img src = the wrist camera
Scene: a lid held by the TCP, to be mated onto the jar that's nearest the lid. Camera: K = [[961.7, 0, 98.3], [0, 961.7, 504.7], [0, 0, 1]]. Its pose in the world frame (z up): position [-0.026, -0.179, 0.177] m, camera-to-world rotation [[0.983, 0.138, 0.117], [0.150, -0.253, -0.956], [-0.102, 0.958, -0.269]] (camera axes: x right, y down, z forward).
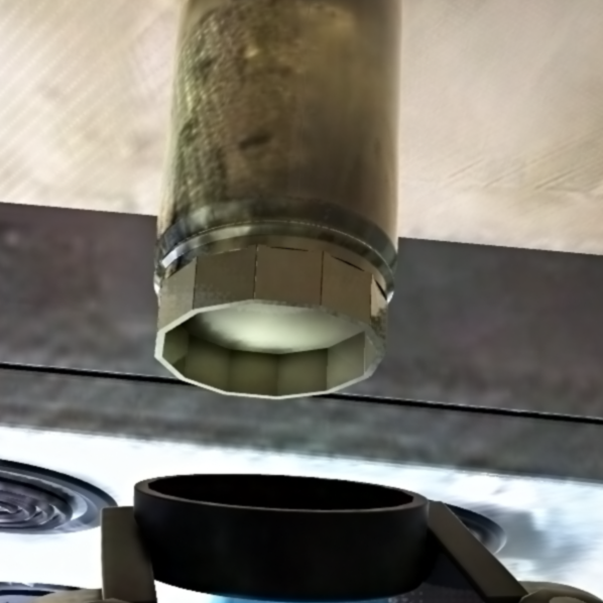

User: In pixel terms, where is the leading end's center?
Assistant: (277, 490)
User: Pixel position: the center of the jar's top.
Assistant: (266, 354)
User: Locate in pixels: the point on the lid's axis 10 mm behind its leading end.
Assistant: (274, 549)
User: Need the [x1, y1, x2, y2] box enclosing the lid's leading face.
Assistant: [134, 473, 428, 512]
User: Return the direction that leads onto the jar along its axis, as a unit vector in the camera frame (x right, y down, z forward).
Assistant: [0.10, -0.96, 0.27]
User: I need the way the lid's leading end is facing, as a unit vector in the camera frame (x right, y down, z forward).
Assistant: [0.03, -0.99, -0.15]
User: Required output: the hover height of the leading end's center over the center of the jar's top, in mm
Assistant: 28.1 mm
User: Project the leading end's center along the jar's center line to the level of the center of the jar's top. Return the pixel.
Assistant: (286, 335)
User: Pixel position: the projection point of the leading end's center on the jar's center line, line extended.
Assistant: (257, 502)
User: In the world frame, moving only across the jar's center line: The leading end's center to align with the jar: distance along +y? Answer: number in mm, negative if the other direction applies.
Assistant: -8.6
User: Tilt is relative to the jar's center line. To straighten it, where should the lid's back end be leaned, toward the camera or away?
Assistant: It should be leaned toward the camera.
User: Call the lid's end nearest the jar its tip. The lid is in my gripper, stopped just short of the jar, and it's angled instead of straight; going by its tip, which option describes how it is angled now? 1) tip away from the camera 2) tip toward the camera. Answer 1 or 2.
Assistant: 2
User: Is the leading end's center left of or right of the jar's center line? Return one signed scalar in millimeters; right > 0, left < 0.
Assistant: 3.2
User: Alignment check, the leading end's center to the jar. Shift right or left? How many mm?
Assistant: Left, 3.2 mm
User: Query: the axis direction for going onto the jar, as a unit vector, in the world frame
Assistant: [0.00, 0.00, -1.00]
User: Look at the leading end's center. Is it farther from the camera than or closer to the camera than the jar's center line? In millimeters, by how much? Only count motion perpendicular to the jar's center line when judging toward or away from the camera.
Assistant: Closer, 8.0 mm
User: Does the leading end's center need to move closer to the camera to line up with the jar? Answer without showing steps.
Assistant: No
